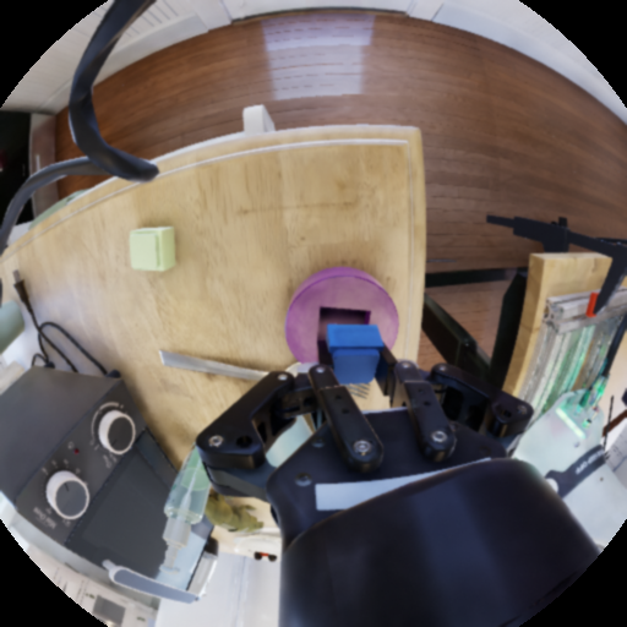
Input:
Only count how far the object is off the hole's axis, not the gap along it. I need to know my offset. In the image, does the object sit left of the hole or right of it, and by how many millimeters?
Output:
Right of it, 3 mm
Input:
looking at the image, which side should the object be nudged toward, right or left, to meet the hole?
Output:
left
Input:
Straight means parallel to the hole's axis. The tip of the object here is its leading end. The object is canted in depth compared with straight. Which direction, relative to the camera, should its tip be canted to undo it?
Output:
Away from the camera
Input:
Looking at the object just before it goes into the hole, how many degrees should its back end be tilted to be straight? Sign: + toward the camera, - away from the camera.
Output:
+14°
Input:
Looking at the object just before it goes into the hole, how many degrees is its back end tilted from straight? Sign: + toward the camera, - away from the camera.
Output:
-14°
